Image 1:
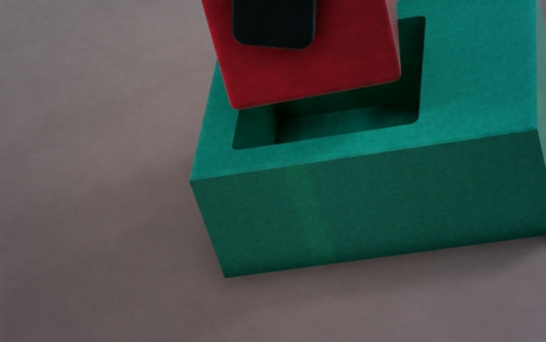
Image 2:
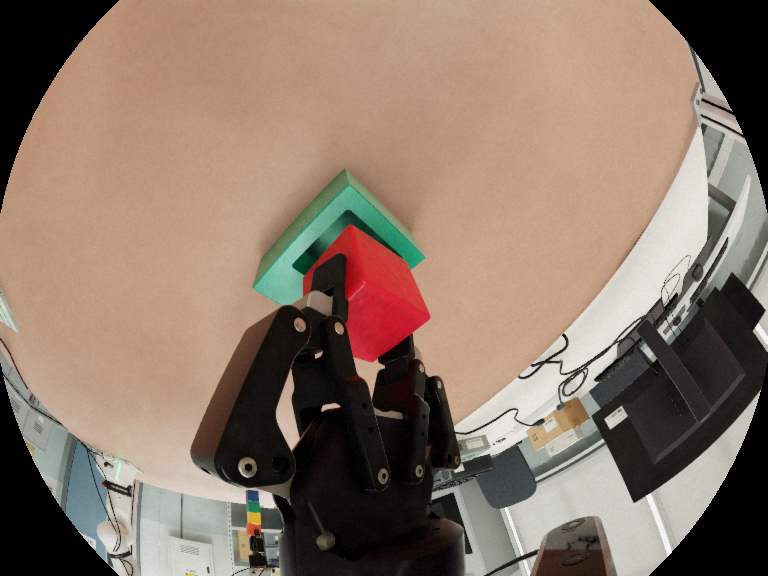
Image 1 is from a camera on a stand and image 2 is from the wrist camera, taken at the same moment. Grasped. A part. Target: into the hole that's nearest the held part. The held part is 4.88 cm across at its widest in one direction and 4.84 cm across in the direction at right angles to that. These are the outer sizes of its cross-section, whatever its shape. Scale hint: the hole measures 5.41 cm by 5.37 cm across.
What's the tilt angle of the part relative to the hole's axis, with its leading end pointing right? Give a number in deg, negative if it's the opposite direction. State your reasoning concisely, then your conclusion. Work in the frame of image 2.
Leading end at [355, 268]
30 mm back along its center line: [362, 303]
If it were straight, that would be at [361, 300]
The difference has a component of 0.5 px right
At about 1.83 px/mm, that's 0.5 / 1.83 = 0.3 mm
Its tail end leans asin(0.3 / 30) = 1° that way, so its leading end points left
So: -1

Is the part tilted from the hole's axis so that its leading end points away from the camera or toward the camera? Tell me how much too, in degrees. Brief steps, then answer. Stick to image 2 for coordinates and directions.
If it were straight, the part would be seen about 36° from end-on
It's seen about 40° from end-on
Its tail end leans 40 - 36 = 4° away from the camera, so its leading end points toward the camera
So: Toward, 4°

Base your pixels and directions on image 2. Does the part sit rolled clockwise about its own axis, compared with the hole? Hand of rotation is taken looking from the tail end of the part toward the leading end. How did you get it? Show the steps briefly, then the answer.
Across its leading end, its midline runs from [332, 292] to [380, 242]
Matched to the hole, that would run from [329, 290] to [383, 244]
So it's rolled about 6° counterclockwise
So: No

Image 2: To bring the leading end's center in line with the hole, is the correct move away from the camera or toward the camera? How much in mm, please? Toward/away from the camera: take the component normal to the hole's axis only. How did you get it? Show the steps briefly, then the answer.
Image 2: leading end at [355, 268], hole at [348, 262]
Image 1: leading end at [316, 54], hole at [331, 81]
Let g be the gap along the axis, d the offset away from image 2's camera, and s the offset to the right in image 2
s ≈ 3.4 mm
In image 2 it looks 4.9 mm out along the axis: 0.56 g + 0.83 d - 0.01 s = 4.9
In image 1 it looks 8.4 mm out along the axis: 0.84 g + 0.34 d + 0.42 s = 8.4
Solving: g = 8.1 mm, d = 0.5 mm
So: Toward, 0.5 mm
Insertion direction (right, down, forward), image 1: [0.26, 0.78, 0.57]
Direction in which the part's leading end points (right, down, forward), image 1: [0.22, 0.82, 0.53]
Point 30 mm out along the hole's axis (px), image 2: [353, 291]
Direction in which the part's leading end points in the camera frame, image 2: [-0.21, -0.68, 0.70]
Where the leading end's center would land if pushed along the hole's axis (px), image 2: [353, 261]
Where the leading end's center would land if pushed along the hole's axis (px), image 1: [323, 77]
